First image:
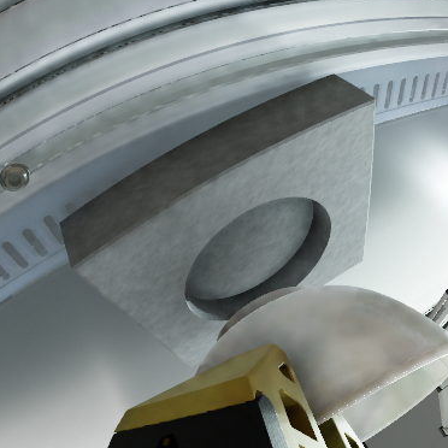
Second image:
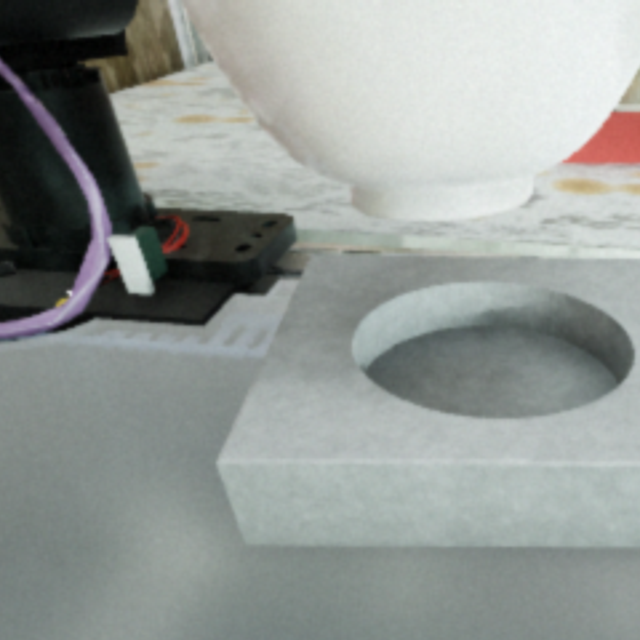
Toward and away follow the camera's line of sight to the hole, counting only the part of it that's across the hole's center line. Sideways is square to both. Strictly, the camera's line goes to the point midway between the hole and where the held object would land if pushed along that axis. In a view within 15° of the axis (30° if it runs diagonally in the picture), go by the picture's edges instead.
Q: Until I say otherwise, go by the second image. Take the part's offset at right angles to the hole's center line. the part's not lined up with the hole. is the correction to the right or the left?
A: to the right

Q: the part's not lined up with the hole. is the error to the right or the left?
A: to the left

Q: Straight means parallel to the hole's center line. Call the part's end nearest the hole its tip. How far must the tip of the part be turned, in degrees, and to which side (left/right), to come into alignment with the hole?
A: 3 degrees, left

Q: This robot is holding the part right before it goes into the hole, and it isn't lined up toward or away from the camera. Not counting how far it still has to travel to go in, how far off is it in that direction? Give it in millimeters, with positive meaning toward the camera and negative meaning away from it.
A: -11.6 mm

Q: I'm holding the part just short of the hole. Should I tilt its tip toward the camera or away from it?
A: Away from the camera.

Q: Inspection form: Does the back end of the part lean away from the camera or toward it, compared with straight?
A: The back end leans 3° away from the camera.
